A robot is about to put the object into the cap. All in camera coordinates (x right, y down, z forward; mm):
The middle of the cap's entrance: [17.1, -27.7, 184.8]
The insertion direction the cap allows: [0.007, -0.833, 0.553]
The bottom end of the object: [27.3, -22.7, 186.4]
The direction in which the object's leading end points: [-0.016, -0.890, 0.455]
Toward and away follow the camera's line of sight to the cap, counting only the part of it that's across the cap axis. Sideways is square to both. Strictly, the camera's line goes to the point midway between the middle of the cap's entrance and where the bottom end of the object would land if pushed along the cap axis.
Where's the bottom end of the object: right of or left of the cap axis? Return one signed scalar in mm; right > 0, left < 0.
9.5
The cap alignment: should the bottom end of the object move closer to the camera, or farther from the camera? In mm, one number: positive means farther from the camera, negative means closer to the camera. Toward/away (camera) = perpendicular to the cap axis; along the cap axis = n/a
-5.6
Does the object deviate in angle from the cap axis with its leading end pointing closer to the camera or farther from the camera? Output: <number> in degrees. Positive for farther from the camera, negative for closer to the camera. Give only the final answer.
-7
